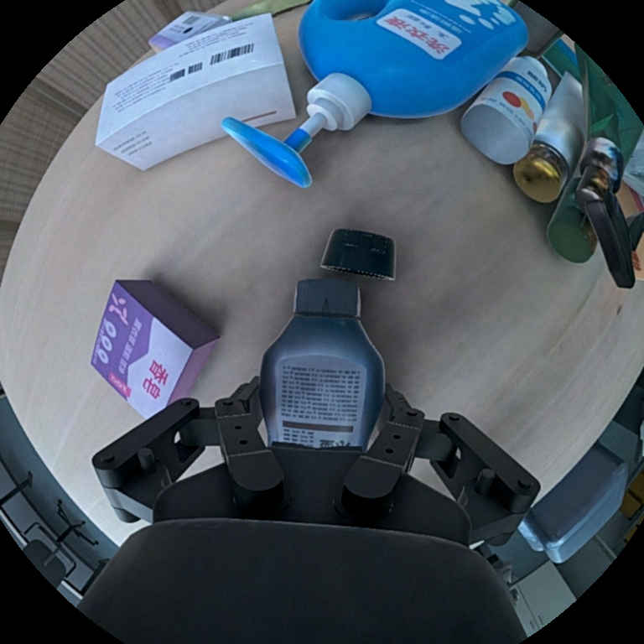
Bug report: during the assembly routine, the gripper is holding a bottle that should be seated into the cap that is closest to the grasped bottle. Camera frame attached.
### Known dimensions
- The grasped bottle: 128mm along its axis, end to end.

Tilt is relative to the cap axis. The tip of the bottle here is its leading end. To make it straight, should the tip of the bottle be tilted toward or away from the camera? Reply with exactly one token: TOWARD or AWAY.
TOWARD

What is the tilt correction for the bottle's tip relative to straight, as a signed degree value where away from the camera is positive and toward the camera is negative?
-11.8°

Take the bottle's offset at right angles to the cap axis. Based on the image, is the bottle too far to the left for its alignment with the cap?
Yes

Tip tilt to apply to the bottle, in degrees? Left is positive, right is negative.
-6.6°

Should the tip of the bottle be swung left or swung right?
It should be swung right.

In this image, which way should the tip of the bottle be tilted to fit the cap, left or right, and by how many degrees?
Right, 6.6 degrees
